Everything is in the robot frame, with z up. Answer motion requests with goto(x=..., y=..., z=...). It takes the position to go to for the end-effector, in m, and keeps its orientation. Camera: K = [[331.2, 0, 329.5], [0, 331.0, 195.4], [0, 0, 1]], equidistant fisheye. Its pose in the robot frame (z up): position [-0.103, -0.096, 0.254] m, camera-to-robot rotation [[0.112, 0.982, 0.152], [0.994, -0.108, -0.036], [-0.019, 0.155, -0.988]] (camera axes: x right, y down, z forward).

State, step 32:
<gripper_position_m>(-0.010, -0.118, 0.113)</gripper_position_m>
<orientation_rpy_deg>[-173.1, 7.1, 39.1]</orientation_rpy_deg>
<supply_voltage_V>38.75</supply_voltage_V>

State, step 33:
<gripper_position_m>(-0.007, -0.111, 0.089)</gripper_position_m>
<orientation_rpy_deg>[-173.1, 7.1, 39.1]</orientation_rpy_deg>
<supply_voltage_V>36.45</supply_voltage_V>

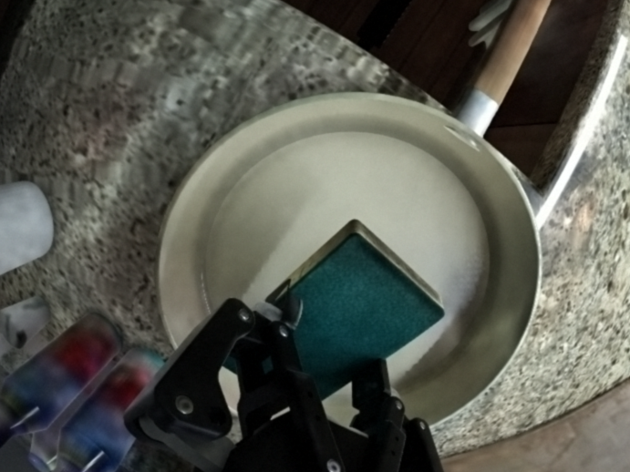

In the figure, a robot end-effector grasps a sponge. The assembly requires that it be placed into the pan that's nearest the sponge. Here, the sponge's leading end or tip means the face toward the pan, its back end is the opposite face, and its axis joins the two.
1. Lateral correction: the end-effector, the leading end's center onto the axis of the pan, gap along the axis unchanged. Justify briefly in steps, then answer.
Now at (-0.007, -0.111, 0.089)
Move by (0.015, 0.014, 0.000)
x: -0.007 + 0.015 = 0.008
y: -0.111 + 0.014 = -0.097
z: 0.089 + 0.000 = 0.089
Answer: goto(x=0.008, y=-0.097, z=0.089)
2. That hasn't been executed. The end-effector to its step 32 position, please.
goto(x=-0.010, y=-0.118, z=0.113)
